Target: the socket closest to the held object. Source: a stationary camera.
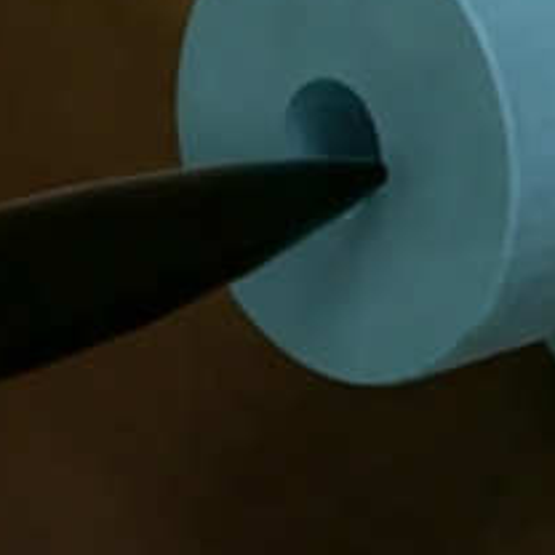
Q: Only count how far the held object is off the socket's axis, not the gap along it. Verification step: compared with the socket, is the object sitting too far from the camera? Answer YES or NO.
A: NO
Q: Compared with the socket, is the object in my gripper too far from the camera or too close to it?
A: It's too close to the camera.
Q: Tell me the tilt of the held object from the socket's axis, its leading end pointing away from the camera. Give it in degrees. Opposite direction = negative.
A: 3
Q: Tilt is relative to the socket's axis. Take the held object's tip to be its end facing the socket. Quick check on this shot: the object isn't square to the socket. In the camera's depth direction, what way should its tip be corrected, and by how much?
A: Toward the camera, 3°
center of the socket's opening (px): (331, 148)
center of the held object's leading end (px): (383, 170)
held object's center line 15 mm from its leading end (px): (228, 220)
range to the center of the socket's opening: 14.7 cm
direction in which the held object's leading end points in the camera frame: [0.60, -0.25, 0.76]
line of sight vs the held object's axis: 45 deg
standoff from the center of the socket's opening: 0 mm
